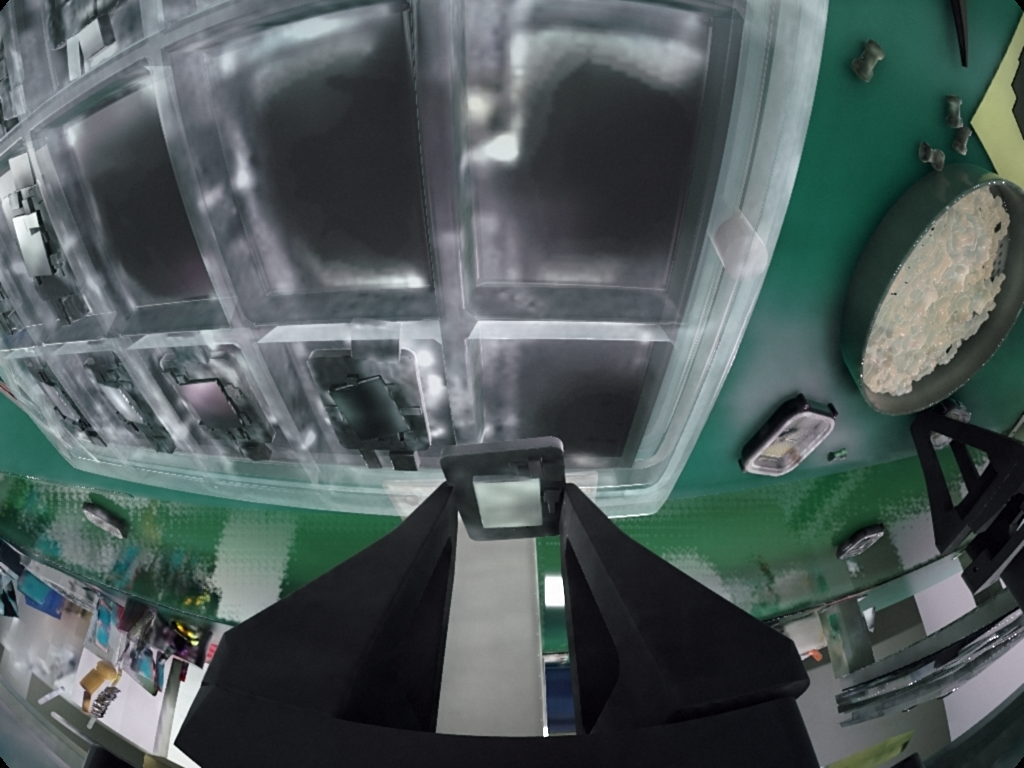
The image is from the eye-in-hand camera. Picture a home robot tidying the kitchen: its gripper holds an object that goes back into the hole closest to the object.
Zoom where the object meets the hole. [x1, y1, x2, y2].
[280, 198, 850, 768]
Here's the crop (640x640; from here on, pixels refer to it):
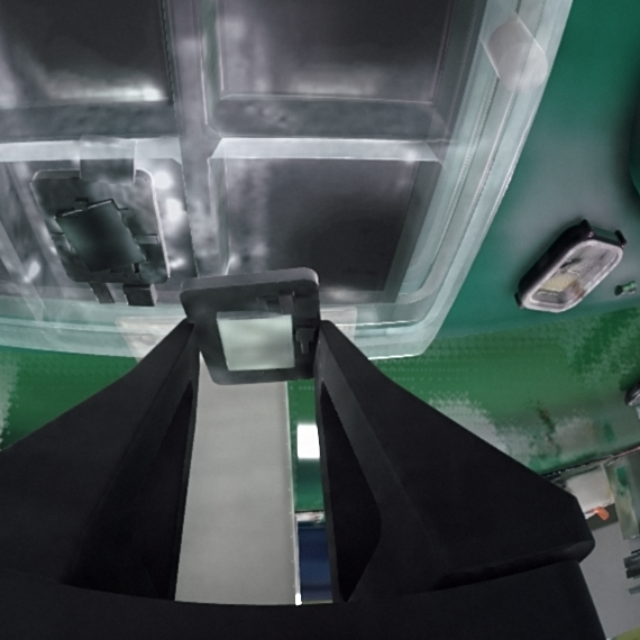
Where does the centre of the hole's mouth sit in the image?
(318, 268)
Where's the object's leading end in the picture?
(258, 329)
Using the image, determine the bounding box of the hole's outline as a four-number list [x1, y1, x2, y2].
[213, 159, 447, 339]
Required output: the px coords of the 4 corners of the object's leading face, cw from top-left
(177, 278), (316, 265), (324, 367), (214, 376)
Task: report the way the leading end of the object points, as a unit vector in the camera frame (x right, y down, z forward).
[0.00, -0.62, 0.79]
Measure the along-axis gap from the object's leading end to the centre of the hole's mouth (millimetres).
10.3
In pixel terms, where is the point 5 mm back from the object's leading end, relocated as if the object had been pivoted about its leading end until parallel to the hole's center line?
(258, 347)
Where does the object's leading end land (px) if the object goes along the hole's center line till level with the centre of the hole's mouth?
(258, 293)
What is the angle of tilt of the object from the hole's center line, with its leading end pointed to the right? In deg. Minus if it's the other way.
0
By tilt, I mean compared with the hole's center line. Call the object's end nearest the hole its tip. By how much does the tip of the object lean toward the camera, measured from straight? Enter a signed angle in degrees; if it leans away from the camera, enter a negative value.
-6°
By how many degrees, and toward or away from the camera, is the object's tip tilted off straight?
6 degrees, away from the camera.
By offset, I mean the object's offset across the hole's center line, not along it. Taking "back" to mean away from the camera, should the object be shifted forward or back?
forward
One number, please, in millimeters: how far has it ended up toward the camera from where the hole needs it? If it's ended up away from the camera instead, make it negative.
-8.5 mm
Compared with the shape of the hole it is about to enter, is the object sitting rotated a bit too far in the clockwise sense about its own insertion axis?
No
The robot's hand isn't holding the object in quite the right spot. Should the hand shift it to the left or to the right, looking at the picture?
It should shift it to the right.
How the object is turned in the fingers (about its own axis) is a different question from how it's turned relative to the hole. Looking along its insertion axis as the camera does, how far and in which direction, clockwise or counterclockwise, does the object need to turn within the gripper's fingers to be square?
It needs to turn 9° clockwise in the fingers.
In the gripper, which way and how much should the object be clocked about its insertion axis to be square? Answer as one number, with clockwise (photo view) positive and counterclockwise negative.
9°
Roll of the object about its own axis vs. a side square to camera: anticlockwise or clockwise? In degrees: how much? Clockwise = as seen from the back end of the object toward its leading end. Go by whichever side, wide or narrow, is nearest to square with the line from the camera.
8 degrees anticlockwise
